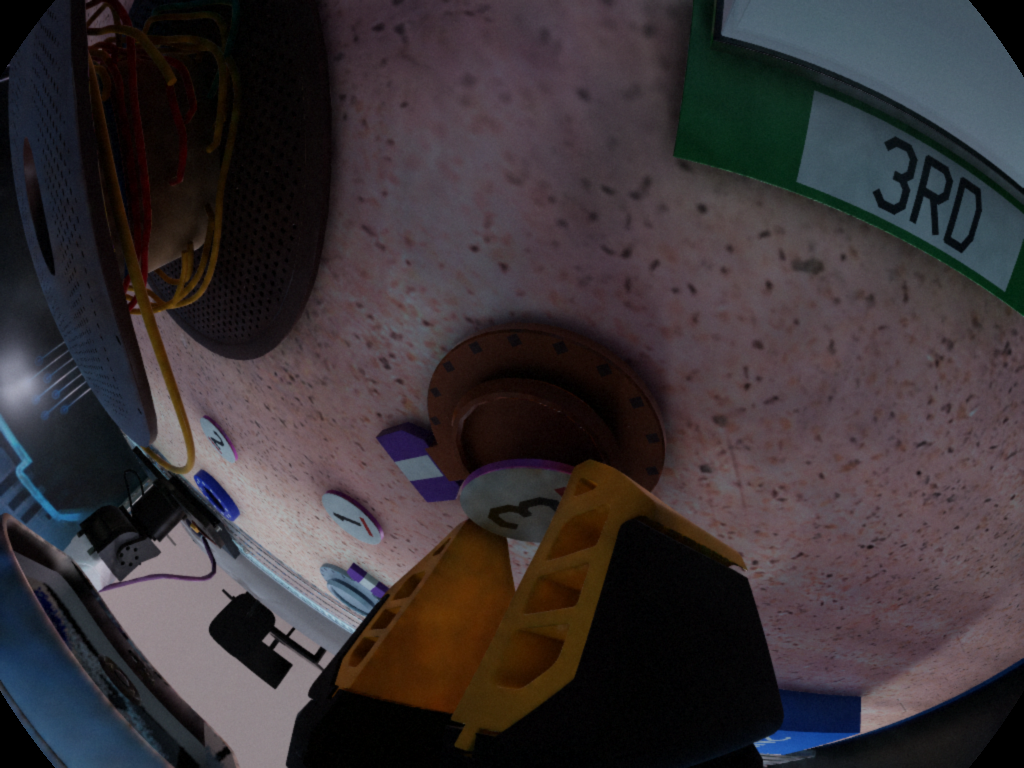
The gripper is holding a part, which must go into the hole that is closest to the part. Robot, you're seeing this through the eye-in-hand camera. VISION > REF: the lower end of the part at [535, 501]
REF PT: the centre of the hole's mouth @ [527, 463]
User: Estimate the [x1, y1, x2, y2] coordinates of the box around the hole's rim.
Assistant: [457, 399, 603, 514]
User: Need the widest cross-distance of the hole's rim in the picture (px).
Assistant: 155 px
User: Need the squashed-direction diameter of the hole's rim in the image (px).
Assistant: 104 px
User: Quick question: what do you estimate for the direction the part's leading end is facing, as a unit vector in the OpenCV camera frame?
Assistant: [0.12, -0.68, 0.72]
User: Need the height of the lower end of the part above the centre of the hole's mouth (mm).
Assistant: 6.7 mm
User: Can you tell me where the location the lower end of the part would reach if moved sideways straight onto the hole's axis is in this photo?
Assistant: [518, 480]
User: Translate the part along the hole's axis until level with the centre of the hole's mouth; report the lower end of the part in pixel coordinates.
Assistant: [543, 483]
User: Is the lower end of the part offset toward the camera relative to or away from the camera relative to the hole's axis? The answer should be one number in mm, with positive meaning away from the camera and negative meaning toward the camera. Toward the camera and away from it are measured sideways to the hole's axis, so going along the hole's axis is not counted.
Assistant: +5.0
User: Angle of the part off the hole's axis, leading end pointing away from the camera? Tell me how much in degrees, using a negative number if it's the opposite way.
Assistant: -5.0
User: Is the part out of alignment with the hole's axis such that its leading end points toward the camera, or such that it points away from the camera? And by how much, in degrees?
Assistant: Toward, 5.0 degrees
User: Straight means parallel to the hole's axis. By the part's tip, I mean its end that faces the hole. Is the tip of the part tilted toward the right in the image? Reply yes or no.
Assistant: no
